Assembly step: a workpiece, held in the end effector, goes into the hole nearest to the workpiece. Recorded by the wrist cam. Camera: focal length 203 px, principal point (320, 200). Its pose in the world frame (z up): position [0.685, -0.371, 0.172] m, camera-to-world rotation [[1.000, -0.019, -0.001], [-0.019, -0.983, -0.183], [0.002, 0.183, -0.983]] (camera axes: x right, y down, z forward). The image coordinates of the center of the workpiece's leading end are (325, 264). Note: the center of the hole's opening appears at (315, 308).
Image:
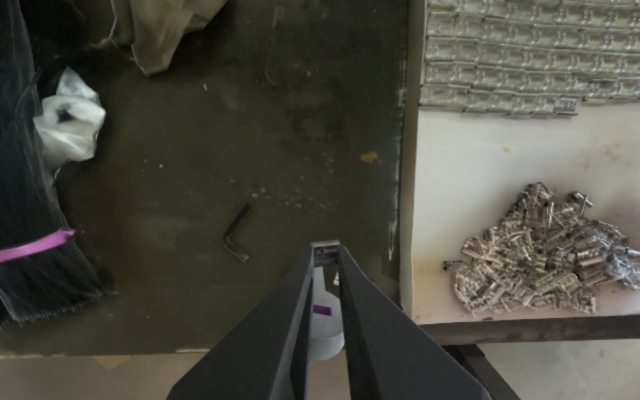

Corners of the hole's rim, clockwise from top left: (301, 302), (330, 307), (331, 315), (300, 310)
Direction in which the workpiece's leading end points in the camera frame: [0.04, 0.98, 0.22]
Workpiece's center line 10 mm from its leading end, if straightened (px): (329, 248)
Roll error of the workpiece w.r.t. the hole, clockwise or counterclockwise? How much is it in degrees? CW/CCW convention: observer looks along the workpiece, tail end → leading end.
9.9 deg counterclockwise
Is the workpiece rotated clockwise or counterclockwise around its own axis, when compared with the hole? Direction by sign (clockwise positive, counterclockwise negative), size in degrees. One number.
-9.9
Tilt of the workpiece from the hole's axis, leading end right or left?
Right
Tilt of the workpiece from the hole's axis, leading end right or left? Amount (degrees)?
13.5 deg right
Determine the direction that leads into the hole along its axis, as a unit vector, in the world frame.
[-0.22, -0.97, 0.00]
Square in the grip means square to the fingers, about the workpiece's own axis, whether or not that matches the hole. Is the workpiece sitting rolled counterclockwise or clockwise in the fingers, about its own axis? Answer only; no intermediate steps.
Counterclockwise
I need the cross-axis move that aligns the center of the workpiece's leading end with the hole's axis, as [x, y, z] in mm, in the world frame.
[0.1, 0.0, -0.4]
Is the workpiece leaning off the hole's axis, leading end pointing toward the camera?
No
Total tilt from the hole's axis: 14.1 deg
